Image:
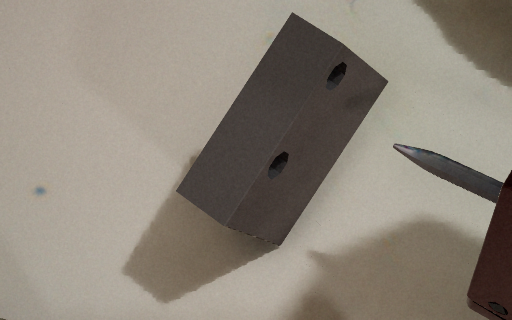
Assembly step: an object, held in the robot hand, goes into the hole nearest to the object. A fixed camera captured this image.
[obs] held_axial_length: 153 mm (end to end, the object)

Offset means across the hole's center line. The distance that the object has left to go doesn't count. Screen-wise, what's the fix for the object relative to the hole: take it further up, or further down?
Take it further up on the screen.
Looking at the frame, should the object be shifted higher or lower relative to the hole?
Higher
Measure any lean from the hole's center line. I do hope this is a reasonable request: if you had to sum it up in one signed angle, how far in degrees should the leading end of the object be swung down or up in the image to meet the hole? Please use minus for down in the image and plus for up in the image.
+8°
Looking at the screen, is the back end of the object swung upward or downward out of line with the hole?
upward
